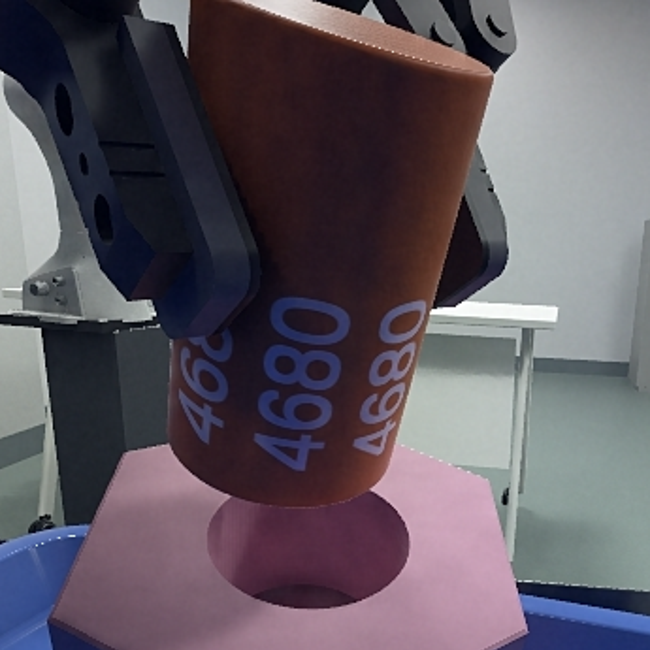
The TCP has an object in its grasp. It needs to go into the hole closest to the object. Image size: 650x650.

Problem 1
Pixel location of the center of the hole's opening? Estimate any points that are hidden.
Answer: (312, 534)

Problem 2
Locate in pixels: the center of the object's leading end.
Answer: (283, 439)

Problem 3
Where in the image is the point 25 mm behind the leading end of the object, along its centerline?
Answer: (302, 329)

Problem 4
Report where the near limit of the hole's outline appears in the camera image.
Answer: (308, 609)

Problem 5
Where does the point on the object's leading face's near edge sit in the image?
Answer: (275, 509)

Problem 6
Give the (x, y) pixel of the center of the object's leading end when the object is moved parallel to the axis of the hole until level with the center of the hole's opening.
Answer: (278, 532)

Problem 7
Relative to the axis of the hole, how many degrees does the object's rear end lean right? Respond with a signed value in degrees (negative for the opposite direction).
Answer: 4.9
